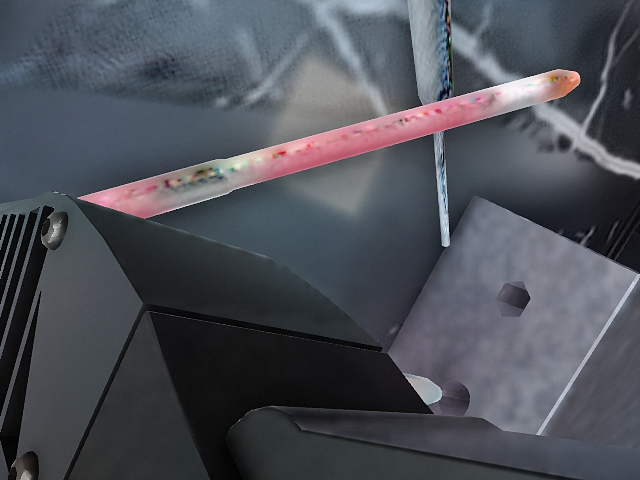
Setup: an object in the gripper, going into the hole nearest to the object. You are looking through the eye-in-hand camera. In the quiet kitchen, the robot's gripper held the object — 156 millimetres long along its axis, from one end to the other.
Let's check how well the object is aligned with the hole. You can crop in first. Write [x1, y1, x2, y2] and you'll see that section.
[390, 360, 490, 460]
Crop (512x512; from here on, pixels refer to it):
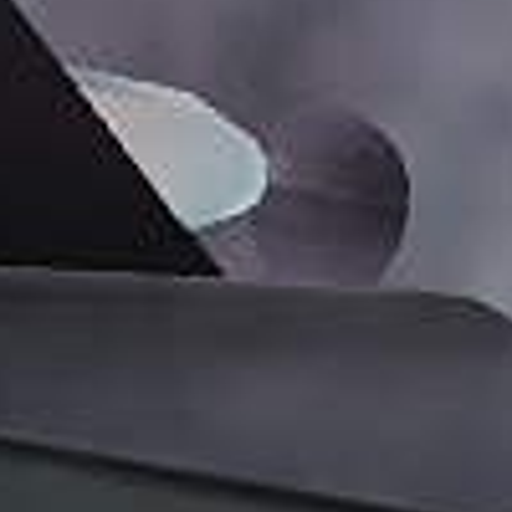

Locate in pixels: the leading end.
(237, 173)

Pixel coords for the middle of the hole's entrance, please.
(327, 198)

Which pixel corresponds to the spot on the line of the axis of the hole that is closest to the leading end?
(270, 187)

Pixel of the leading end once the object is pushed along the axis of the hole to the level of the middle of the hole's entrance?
(295, 184)

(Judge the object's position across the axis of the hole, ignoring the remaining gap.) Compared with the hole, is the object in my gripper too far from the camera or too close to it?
It's too far from the camera.

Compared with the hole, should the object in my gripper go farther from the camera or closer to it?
It should go closer to the camera.
